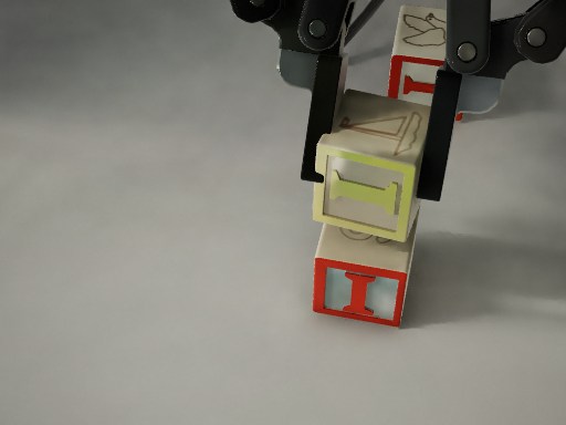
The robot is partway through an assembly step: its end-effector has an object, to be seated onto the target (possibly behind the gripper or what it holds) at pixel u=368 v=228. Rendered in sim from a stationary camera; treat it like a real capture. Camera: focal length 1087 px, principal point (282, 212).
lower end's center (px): (371, 201)

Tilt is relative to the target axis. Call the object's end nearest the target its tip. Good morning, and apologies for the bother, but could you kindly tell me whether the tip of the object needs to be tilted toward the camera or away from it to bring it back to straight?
Away

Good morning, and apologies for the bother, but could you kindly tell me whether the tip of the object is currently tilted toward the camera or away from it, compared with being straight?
Toward
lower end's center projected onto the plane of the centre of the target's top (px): (368, 227)
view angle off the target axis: 40°

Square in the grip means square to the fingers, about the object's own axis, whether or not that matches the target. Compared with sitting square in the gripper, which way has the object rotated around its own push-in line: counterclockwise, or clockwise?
It has rotated clockwise, by 6 degrees.

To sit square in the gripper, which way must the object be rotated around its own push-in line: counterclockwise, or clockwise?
It must be rotated counterclockwise, by 6 degrees.

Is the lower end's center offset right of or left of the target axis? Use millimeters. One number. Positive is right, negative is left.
-0.1

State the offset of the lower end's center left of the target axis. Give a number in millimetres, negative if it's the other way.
+0.1

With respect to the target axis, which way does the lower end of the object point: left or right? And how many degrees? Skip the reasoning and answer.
left, 1°
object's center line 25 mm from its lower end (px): (378, 136)

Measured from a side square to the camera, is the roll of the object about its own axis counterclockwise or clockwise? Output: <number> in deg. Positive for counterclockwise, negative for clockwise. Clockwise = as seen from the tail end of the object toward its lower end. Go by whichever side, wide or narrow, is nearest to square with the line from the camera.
-11
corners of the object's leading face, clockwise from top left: (339, 162), (428, 183), (405, 244), (310, 220)

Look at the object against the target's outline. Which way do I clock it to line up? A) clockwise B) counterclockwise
B

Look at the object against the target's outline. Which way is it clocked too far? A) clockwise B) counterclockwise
A
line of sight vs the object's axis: 51°
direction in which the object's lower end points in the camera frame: [-0.04, 0.76, 0.65]

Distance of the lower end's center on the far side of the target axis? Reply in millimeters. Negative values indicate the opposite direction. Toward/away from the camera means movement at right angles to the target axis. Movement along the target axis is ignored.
+0.3
